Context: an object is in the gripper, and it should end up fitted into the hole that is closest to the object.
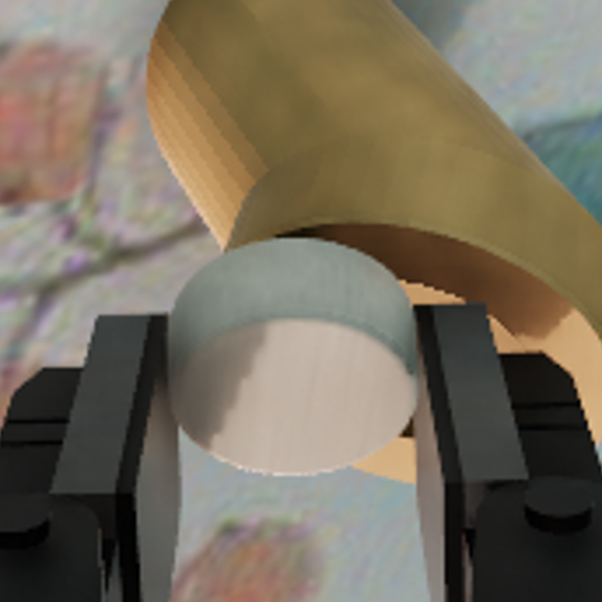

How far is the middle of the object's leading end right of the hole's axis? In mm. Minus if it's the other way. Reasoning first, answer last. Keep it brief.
Leading end at (291, 318), hole at (407, 363)
Gap along the axis ≈ 5.6 mm
Pushed straight in, it lands at (306, 273)
Its miss has a component of 122.9 px left
Scale that way ≈ 10.12 px/mm
Offset = 122.9 / 10.12 = 12.1 mm
Answer: -12.1
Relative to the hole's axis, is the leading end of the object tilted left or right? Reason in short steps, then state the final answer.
Leading end at (291, 318)
10 mm back along its center line: (294, 399)
If it were straight, that would be at (264, 402)
The difference has a component of 27.7 px right
At about 10.87 px/mm, that's 27.7 / 10.87 = 2.5 mm
Its rear end leans asin(2.5 / 10) = 14° that way, so its leading end points left
Answer: left
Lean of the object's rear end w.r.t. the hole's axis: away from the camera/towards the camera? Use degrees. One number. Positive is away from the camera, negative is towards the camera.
-7
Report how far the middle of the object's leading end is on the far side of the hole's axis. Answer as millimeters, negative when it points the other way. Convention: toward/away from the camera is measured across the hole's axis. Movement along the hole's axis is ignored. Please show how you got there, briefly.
Leading end at (291, 318), hole at (407, 363)
Gap along the axis ≈ 5.6 mm
Pushed straight in, it lands at (306, 273)
Its miss has a component of 56.0 px towards the camera
Scale that way ≈ 6.12 px/mm
Offset = 56.0 / 6.12 = 9.2 mm
Answer: -9.2
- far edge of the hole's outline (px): (384, 432)
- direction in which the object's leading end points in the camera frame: [-0.01, -0.62, 0.78]
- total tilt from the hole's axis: 16°
